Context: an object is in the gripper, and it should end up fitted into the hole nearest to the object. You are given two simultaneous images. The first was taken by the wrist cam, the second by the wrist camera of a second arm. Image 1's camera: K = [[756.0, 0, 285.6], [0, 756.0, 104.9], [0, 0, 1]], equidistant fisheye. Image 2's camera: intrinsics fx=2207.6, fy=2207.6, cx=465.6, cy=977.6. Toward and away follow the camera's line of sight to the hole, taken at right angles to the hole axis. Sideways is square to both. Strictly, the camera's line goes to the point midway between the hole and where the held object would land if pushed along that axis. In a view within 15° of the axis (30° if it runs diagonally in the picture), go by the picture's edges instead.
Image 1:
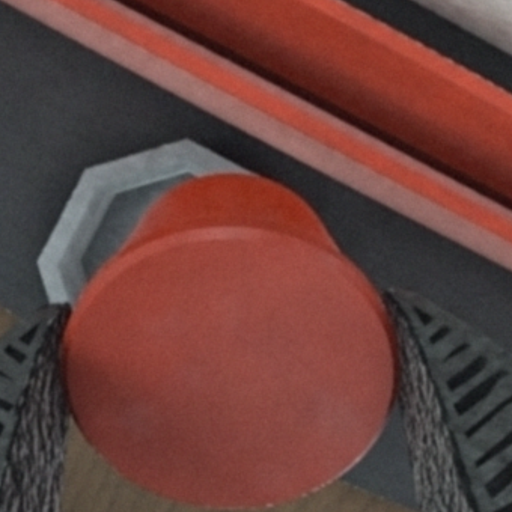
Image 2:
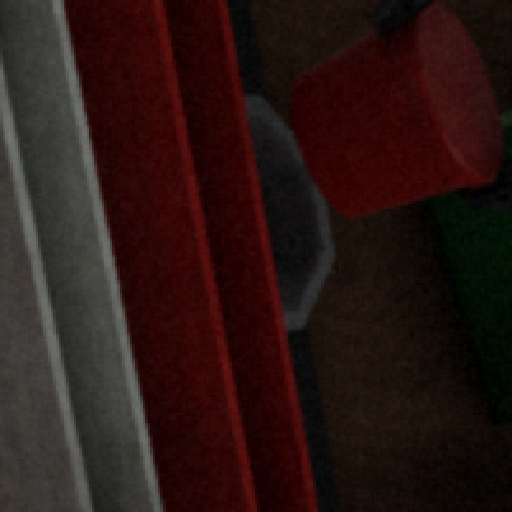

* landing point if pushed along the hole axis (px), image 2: [213, 181]

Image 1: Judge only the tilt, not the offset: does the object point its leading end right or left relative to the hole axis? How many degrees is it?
left, 0.3°
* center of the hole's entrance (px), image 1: [173, 278]

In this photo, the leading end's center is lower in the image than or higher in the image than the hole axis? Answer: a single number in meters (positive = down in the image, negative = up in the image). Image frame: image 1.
-0.0058

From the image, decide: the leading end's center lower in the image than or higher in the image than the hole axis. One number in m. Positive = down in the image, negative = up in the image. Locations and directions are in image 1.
-0.0058

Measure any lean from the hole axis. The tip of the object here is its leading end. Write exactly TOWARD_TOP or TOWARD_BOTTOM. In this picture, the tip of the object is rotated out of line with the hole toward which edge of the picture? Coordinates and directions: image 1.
TOWARD_TOP
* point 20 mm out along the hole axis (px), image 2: [311, 198]
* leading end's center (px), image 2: [329, 147]
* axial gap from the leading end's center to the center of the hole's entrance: 0.0377 m
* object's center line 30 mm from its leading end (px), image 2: [445, 96]
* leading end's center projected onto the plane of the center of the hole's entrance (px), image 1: [231, 251]
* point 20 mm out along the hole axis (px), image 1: [164, 290]
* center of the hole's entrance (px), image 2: [251, 215]
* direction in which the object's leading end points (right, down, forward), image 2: [-0.87, 0.20, 0.45]
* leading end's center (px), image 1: [230, 269]
